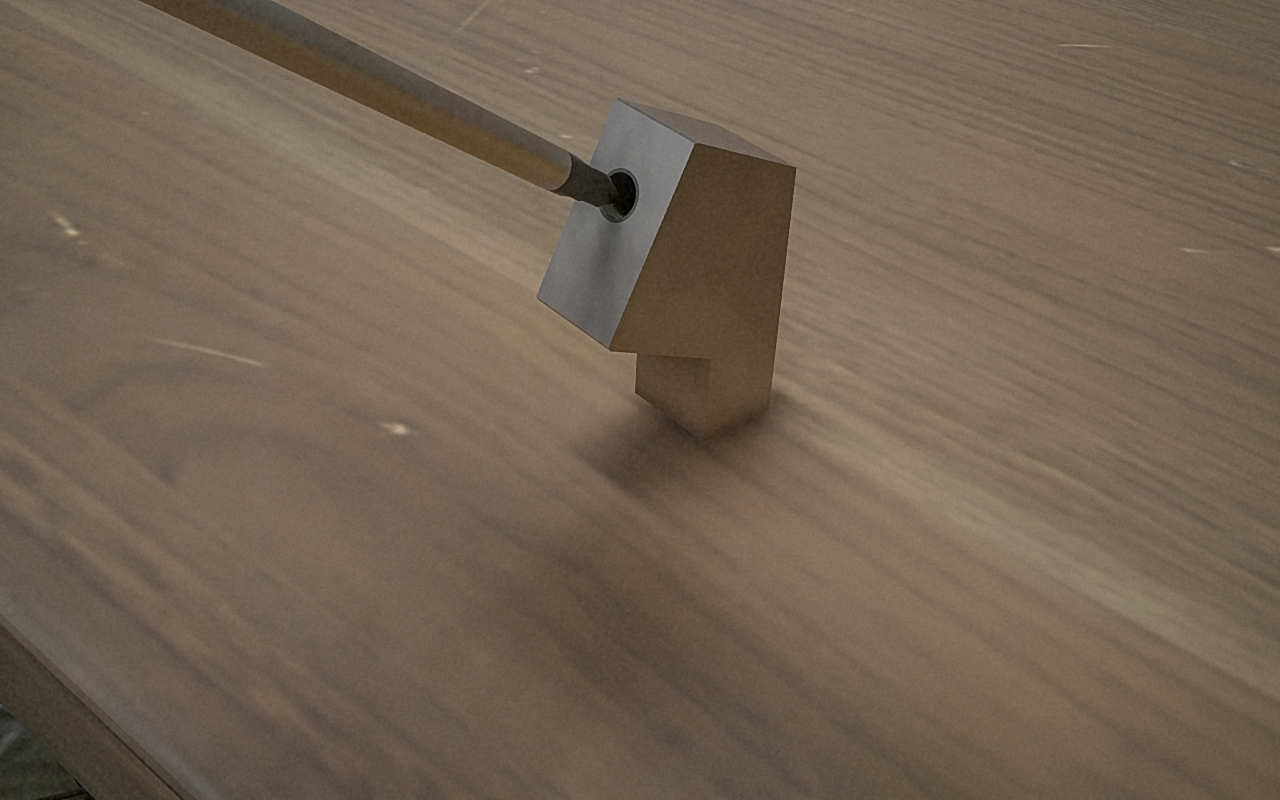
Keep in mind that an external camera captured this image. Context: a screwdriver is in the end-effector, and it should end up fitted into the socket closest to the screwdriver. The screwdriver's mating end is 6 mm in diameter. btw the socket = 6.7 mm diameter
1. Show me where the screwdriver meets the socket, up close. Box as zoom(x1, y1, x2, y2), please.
zoom(480, 90, 670, 280)
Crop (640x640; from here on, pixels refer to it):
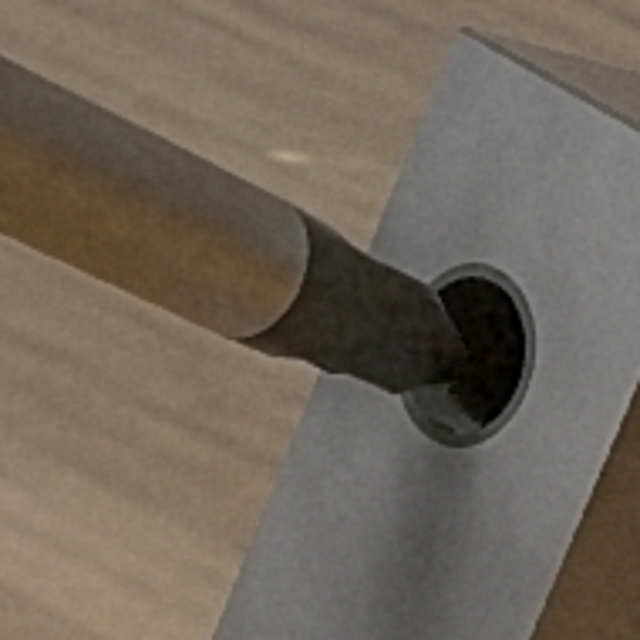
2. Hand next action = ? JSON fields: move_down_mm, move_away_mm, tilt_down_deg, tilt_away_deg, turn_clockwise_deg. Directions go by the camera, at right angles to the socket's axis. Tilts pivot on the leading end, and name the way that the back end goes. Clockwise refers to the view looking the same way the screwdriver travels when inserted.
{"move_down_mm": -0.5, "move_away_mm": -0.4, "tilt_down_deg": 9, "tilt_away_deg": 3, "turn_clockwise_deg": 0}
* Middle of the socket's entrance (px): (465, 355)
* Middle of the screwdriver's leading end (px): (452, 365)
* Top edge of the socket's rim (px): (480, 276)
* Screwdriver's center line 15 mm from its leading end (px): (231, 259)
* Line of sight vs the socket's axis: 42.0°
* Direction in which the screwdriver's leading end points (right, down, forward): [0.57, 0.17, 0.80]
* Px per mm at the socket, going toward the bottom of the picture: 24.0
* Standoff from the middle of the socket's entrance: 0.2 mm
